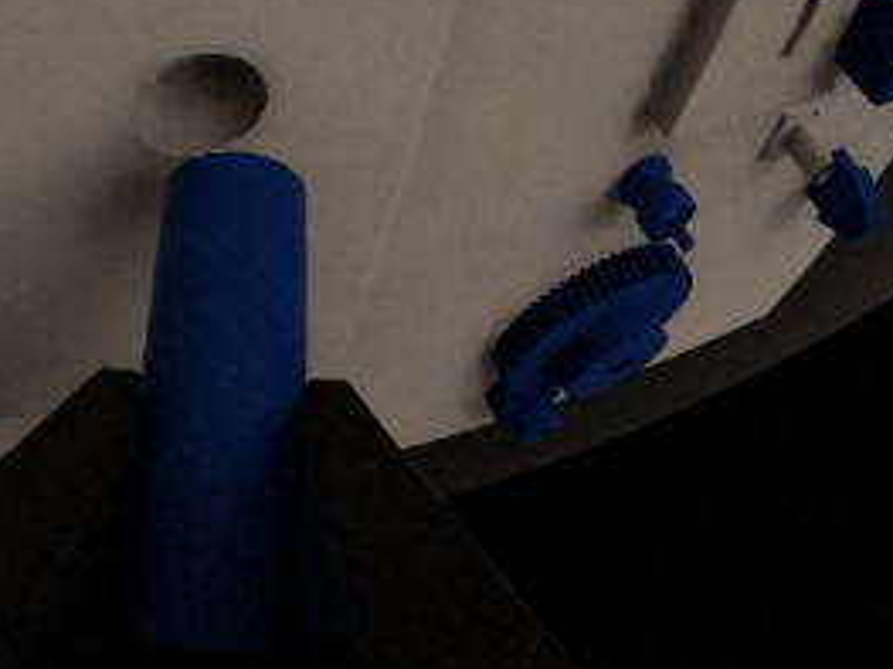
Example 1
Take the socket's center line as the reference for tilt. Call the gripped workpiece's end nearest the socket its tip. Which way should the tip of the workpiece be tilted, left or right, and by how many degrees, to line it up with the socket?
Left, 16 degrees
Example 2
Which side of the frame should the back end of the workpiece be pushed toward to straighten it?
Right
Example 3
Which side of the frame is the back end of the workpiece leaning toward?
Left
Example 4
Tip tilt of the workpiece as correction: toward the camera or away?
As correction, the tip should be tilted 2° away from the camera.
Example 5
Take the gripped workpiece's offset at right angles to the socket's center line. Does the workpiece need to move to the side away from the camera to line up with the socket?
No
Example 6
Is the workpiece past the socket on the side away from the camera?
Yes
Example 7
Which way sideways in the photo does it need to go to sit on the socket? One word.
left
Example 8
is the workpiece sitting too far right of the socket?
yes
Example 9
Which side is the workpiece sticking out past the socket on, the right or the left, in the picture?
right
